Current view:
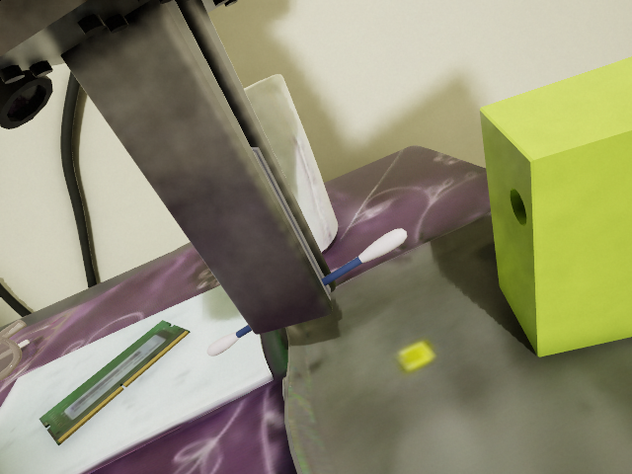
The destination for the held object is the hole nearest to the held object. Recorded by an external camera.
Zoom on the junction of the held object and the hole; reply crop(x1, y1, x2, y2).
crop(280, 110, 560, 390)
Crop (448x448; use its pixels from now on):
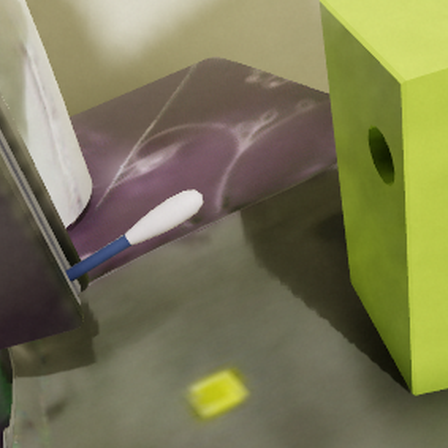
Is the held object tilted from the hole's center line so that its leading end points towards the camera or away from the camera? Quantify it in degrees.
14° towards
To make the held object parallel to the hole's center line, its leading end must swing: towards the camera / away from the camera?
Away
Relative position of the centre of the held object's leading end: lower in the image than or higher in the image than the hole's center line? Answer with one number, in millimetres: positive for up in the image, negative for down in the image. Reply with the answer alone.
1.9
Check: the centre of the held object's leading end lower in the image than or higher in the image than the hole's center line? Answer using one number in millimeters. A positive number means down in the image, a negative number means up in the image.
-1.9
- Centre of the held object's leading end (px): (201, 194)
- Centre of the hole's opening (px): (380, 155)
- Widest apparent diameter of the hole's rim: 63 px
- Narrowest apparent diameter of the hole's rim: 19 px
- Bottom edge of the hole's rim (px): (390, 186)
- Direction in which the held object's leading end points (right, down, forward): [0.76, -0.52, -0.39]
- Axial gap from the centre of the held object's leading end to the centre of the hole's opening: 28.7 mm
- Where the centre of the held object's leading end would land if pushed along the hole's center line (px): (378, 143)
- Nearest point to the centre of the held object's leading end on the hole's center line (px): (204, 205)
